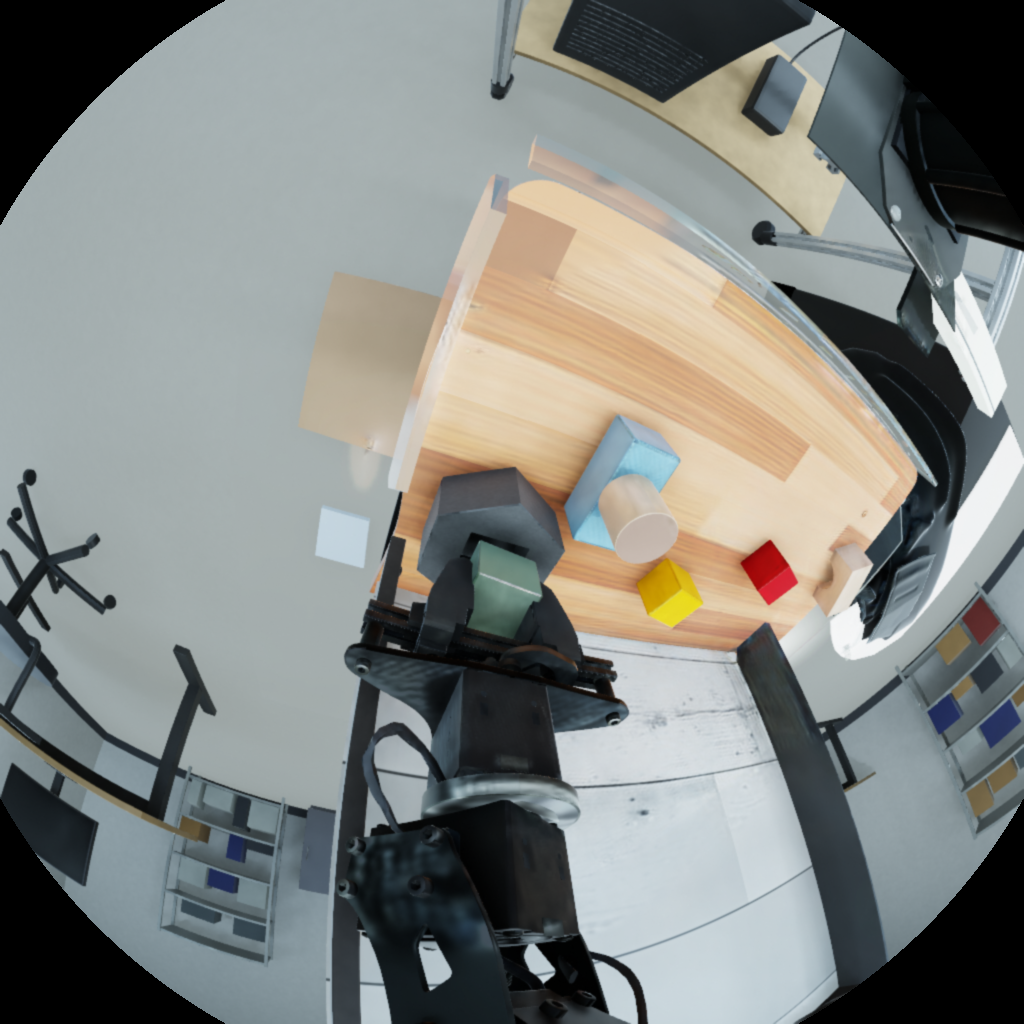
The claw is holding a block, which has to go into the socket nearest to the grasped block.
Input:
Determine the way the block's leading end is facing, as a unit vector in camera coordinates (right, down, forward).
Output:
[-0.05, -0.40, 0.91]
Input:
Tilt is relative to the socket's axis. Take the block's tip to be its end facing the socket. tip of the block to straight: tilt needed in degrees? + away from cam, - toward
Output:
-13°
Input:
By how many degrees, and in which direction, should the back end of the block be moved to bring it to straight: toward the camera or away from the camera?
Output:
13°, away from the camera
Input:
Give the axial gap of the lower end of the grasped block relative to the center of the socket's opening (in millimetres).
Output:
9.3 mm
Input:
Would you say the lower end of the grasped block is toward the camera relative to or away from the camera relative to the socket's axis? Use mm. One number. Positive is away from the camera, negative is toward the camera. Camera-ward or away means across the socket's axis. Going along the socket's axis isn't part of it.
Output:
-0.3
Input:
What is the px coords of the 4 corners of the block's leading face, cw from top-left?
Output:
(479, 539), (536, 561), (509, 606), (455, 587)
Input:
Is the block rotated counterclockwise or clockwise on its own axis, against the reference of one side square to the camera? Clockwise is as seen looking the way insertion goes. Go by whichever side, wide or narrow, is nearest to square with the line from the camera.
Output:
clockwise
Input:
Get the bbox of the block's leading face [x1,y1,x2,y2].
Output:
[455, 539, 536, 606]
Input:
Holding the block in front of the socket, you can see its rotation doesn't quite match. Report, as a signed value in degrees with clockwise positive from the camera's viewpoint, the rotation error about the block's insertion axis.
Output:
+3 degrees
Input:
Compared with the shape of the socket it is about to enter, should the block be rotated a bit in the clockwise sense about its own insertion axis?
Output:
No
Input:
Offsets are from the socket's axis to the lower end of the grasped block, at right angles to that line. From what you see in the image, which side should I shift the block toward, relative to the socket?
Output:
The left
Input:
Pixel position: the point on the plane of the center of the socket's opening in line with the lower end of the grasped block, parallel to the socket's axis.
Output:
(494, 561)
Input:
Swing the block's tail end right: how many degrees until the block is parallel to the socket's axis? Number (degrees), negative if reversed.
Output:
+1
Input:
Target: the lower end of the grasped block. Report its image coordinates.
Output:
(495, 574)
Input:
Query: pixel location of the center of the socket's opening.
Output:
(489, 562)
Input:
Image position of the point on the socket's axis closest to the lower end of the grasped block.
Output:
(490, 575)
